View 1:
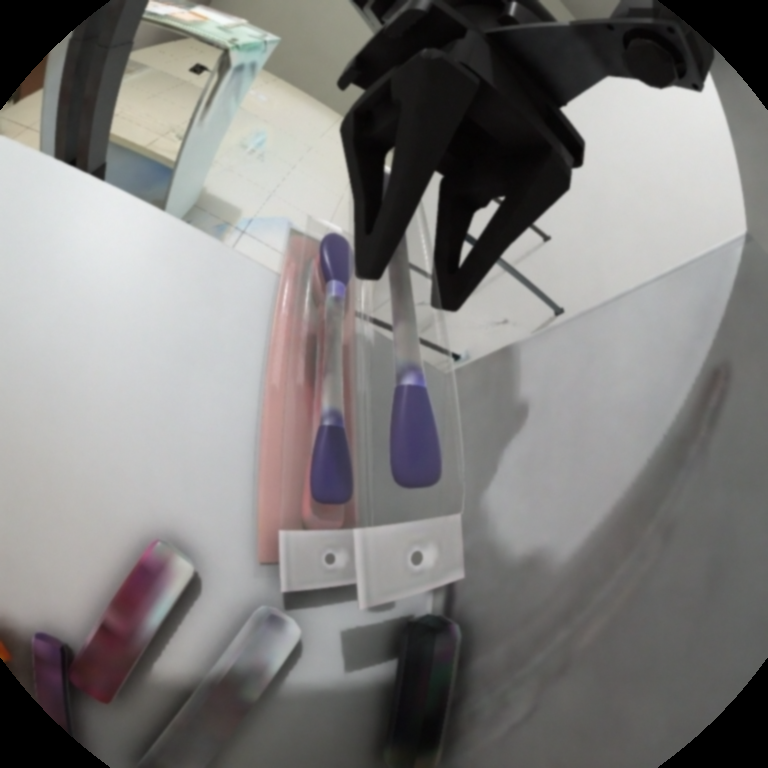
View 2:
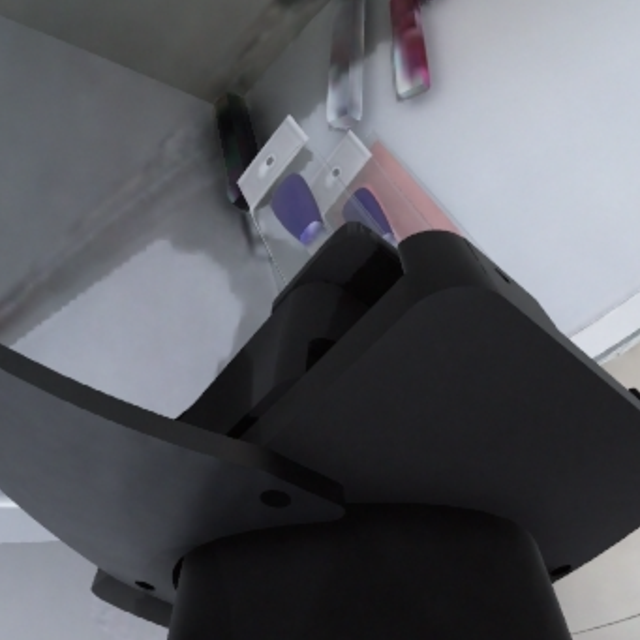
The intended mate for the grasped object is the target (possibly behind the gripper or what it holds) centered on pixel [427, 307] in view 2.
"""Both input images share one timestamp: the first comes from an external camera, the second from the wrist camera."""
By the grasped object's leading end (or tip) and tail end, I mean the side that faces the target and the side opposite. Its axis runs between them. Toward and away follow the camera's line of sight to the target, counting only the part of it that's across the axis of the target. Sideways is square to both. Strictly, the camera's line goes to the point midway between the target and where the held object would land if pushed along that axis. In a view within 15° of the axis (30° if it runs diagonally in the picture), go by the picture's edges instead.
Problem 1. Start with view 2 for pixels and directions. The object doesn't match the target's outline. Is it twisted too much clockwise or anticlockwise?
anticlockwise
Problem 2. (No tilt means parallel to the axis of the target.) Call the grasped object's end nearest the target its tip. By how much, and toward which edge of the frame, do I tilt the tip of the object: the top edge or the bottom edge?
5° toward the top edge
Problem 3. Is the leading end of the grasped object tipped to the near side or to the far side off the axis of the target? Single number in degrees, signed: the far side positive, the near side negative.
+2
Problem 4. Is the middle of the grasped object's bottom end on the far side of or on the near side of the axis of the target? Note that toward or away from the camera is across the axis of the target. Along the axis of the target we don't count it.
far side
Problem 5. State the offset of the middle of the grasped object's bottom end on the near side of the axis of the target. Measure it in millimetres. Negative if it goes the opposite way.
-9
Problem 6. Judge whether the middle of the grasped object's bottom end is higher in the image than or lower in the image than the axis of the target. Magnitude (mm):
6 mm higher
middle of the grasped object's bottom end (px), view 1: (395, 323)
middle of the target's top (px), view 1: (339, 339)
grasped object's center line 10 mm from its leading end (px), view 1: (412, 311)
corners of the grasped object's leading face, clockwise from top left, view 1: (347, 159), (413, 192), (461, 577), (356, 608)
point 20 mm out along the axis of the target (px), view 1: (364, 319)
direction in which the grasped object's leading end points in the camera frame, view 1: [-0.57, 0.30, 0.77]
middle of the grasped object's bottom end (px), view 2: (353, 284)
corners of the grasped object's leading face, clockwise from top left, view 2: (291, 115), (584, 466), (465, 551), (239, 183)
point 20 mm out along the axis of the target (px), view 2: (399, 305)
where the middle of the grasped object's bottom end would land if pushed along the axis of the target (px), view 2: (410, 292)
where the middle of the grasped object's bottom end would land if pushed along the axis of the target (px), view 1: (342, 359)
